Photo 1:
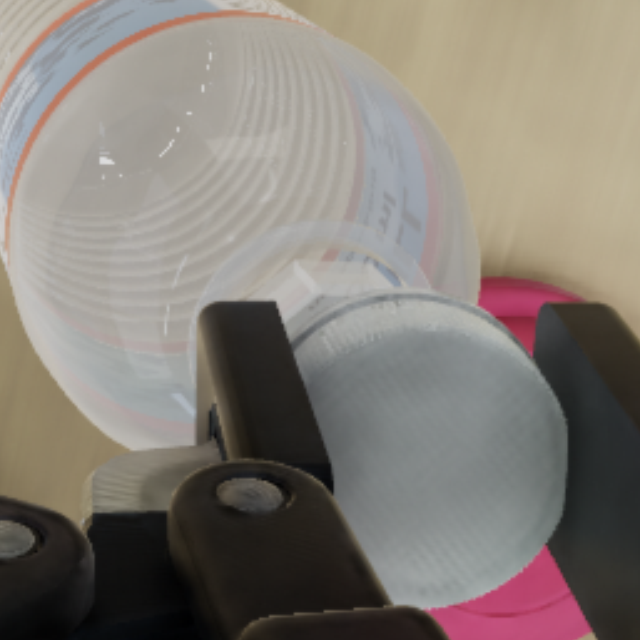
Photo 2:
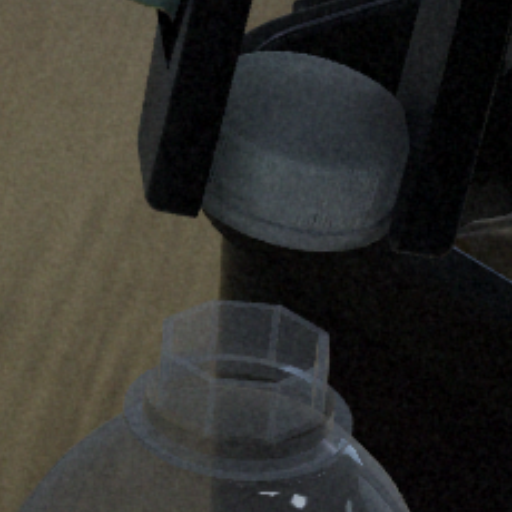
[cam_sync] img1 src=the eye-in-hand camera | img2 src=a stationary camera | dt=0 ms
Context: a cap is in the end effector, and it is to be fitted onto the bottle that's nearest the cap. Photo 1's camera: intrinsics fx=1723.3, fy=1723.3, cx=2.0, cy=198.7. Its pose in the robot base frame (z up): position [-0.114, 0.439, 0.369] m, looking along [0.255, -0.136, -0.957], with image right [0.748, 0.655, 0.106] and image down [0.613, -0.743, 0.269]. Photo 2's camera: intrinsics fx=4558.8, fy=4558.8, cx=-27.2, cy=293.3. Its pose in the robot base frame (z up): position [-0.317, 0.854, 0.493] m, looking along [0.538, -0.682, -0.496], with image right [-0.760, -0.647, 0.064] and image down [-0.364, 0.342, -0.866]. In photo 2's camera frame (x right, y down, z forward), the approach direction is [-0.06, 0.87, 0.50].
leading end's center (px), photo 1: (397, 429)
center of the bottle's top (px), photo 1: (341, 376)
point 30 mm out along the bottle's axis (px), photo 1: (432, 489)
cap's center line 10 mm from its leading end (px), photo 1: (418, 463)
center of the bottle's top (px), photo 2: (245, 343)
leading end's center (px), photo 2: (287, 187)
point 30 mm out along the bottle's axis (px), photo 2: (267, 142)
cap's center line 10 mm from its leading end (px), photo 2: (306, 122)
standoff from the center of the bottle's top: 26 mm
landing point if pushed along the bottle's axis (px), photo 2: (267, 362)
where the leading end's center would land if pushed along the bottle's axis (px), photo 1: (321, 336)
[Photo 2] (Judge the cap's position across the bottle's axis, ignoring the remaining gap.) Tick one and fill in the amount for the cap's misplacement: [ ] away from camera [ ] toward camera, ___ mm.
Toward camera, 5 mm
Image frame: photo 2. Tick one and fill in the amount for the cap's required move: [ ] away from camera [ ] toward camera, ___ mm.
Away from camera, 5 mm
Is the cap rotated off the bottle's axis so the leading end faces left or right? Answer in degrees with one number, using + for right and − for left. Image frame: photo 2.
-8.5
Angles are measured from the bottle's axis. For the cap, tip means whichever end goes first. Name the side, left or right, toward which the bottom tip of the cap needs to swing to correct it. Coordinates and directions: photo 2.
right
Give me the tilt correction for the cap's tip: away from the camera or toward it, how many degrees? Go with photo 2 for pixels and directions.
Toward the camera, 3.7°
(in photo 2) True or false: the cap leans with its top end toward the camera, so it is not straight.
True
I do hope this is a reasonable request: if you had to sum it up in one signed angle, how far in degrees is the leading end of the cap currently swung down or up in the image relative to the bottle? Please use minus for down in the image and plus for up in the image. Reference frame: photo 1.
-4.7°
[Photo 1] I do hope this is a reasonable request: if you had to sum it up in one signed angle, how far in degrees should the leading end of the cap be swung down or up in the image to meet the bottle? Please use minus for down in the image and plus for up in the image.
+4.7°
